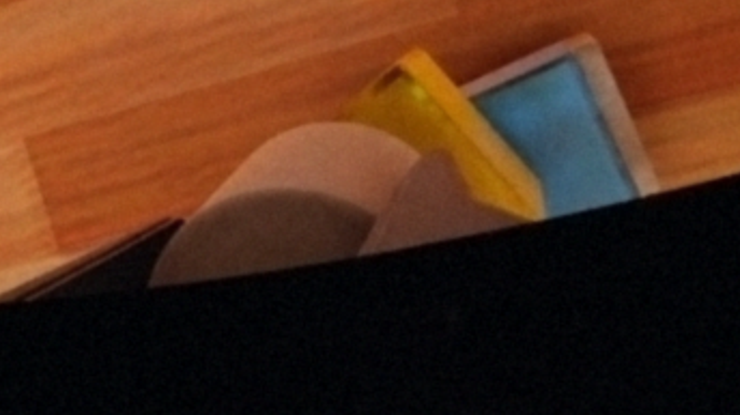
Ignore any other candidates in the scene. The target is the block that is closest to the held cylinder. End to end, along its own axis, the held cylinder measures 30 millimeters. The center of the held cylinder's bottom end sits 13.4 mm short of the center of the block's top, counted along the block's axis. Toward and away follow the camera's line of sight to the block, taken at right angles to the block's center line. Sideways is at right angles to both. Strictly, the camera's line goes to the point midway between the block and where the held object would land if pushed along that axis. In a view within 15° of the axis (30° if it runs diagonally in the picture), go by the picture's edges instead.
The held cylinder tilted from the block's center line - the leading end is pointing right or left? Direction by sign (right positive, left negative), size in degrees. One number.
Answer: -3
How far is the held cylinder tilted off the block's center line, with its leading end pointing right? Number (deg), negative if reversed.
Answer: -3
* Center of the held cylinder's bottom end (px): [339, 238]
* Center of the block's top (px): [386, 218]
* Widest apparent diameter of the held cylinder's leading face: 244 px
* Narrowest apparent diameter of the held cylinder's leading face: 227 px
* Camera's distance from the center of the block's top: 13.6 cm
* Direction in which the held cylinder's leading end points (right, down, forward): [0.22, -0.24, 0.95]
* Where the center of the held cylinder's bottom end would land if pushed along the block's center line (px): [356, 213]
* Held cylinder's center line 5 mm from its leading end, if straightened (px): [331, 249]
